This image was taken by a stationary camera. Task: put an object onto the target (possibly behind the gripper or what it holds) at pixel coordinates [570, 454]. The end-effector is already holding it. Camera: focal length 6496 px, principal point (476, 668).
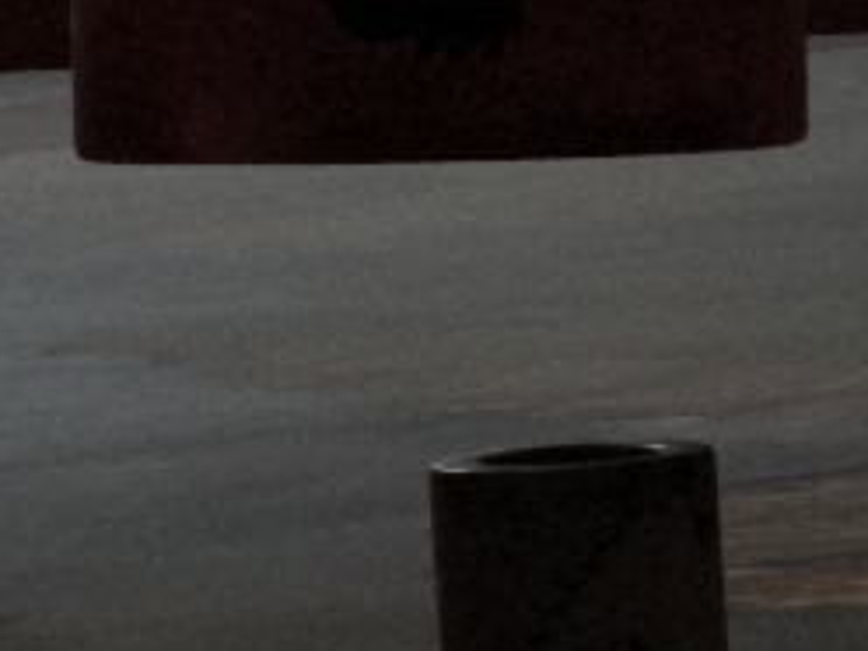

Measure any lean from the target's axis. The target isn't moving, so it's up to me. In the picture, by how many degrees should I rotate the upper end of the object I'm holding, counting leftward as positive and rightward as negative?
3°
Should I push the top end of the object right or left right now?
Left
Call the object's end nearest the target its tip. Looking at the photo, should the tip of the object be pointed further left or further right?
It should be pointed further right.
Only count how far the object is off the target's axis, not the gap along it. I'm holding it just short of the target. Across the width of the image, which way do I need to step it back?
To the right.
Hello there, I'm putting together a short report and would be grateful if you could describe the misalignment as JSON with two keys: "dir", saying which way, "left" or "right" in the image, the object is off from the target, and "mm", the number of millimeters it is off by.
{"dir": "left", "mm": 10.3}
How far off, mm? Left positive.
10.3 mm
